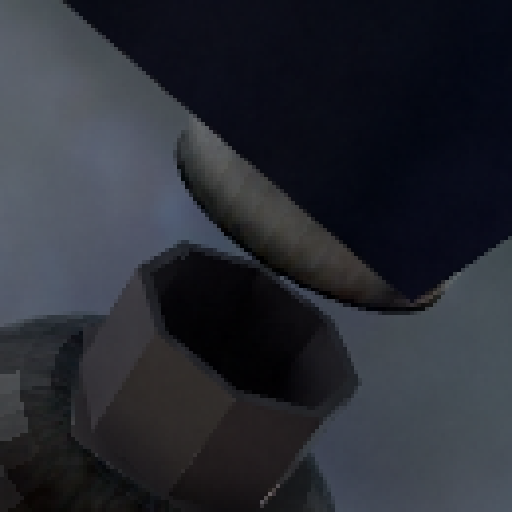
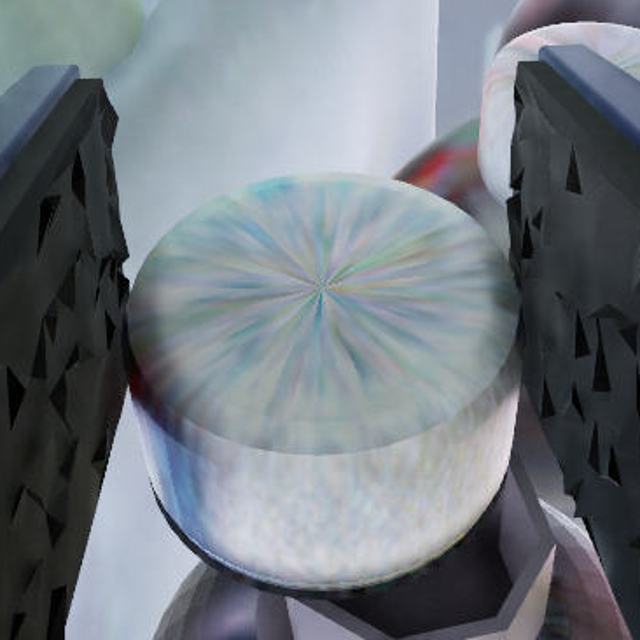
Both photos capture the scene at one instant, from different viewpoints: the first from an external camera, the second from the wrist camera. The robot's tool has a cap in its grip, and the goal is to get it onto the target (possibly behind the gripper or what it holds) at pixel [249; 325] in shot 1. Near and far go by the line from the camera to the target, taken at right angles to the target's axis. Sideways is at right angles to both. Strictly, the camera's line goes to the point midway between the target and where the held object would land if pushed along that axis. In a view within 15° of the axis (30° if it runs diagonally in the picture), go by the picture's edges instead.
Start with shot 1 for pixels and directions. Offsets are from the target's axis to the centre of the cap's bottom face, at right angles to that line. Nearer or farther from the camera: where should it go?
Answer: nearer
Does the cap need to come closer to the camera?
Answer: Yes.
